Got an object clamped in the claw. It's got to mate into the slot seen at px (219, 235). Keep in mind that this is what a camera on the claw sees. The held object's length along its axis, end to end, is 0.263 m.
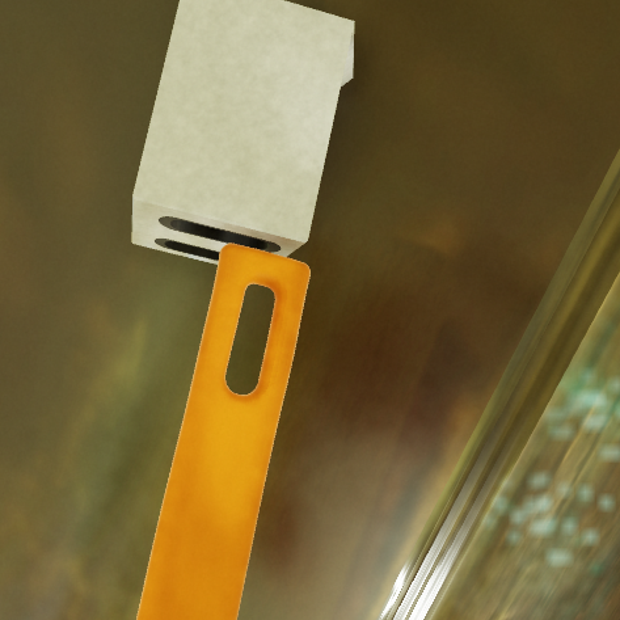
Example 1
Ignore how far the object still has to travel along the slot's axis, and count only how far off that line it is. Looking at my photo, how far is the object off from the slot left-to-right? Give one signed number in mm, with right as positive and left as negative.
+11.9 mm

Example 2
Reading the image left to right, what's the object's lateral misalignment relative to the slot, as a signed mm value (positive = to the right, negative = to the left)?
+11.9 mm

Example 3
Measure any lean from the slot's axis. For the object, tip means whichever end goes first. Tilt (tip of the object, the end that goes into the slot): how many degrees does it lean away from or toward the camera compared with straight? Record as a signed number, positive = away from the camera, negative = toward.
8°

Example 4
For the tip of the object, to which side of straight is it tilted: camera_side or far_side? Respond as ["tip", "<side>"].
["tip", "far_side"]

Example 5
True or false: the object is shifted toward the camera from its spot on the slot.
True

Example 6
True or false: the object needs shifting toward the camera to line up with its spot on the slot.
False
